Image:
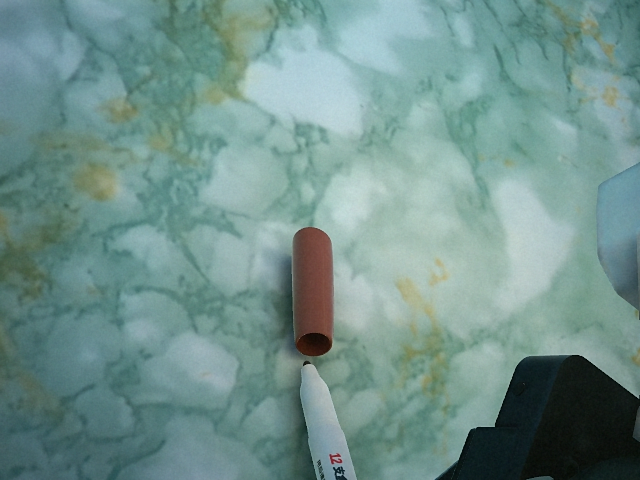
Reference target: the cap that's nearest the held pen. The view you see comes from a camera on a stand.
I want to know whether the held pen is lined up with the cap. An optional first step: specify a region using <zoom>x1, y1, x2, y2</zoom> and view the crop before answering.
<zoom>230, 280, 380, 430</zoom>
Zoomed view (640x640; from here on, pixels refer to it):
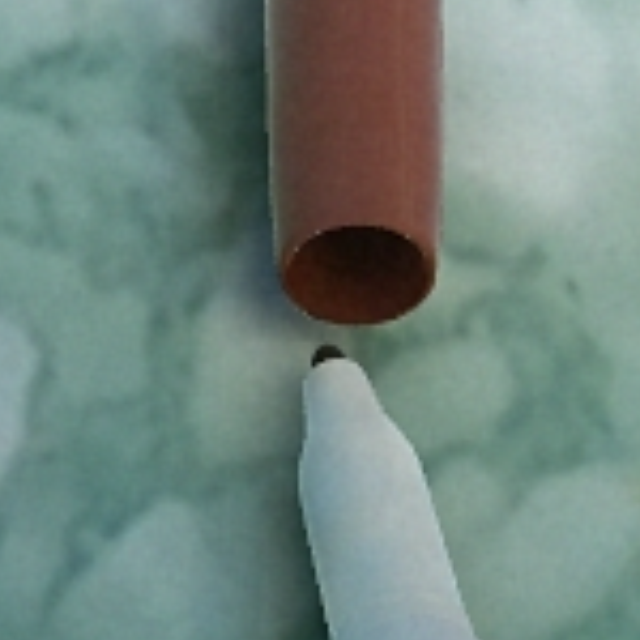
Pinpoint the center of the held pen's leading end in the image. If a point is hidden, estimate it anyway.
(325, 348)
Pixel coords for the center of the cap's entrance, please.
(357, 274)
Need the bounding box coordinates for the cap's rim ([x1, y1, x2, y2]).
[287, 226, 427, 322]
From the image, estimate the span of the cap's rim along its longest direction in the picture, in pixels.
141 px
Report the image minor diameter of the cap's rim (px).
95 px
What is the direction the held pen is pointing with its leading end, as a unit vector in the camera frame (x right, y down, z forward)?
[-0.17, -0.58, 0.79]
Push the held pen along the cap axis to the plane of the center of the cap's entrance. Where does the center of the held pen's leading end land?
(325, 320)
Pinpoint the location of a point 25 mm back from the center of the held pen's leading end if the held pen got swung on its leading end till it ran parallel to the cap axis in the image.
(328, 635)
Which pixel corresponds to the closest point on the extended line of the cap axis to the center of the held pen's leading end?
(358, 302)
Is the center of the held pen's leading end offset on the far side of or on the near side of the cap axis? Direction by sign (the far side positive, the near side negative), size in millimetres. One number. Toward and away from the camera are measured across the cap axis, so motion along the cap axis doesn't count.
4.4
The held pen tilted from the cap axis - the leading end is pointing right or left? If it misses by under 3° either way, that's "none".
Left
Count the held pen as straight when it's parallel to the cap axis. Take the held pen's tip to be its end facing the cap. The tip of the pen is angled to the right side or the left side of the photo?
It is angled to the left side.
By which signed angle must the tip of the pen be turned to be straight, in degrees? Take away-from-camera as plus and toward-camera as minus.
-8°
